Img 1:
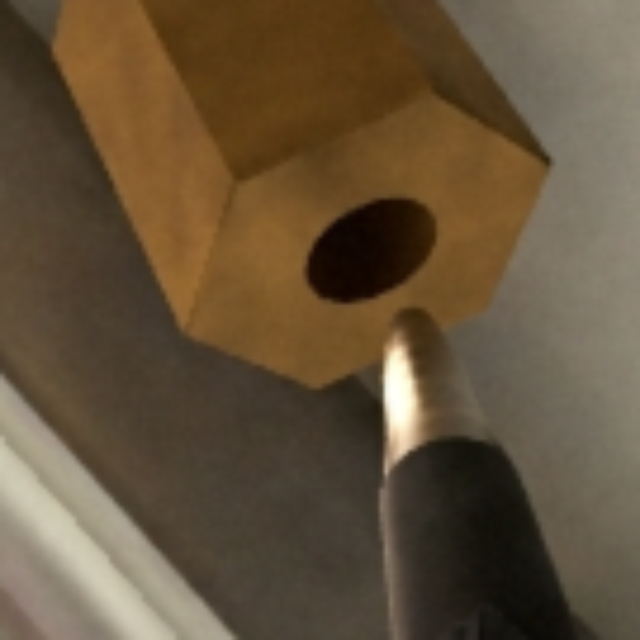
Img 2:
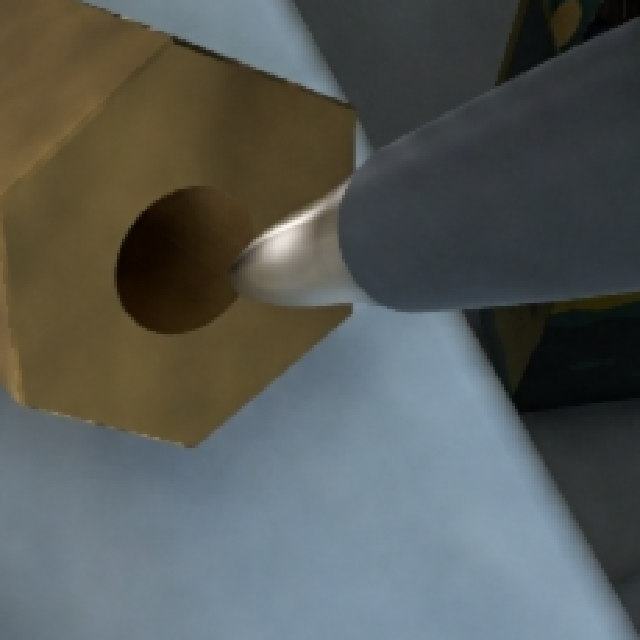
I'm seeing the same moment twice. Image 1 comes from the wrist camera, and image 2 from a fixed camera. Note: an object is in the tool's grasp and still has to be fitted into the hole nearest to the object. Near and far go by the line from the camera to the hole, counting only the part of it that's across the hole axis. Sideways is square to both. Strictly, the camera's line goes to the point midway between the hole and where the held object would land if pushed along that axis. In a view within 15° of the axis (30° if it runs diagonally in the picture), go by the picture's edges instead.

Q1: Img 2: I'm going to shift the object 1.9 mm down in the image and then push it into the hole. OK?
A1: No. Swing the object's back end 18 degrees down in the image and 18 degrees away from the camera, pivoting on its leading end. Then make that move, and push it straight in.
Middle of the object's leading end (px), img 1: [411, 323]
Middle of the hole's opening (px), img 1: [371, 251]
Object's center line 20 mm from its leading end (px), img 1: [444, 466]
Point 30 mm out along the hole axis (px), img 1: [528, 520]
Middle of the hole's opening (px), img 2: [185, 262]
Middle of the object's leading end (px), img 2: [250, 275]
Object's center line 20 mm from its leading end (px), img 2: [386, 235]
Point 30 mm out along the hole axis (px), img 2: [386, 402]
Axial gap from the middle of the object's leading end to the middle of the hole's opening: 10.3 mm
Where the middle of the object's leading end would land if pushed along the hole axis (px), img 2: [191, 236]
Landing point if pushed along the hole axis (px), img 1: [362, 239]

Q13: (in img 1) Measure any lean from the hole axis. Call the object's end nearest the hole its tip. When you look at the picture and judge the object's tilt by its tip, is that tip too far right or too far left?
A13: The tip is too far right.

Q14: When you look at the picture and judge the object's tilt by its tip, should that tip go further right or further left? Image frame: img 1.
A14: The tip should go further left.
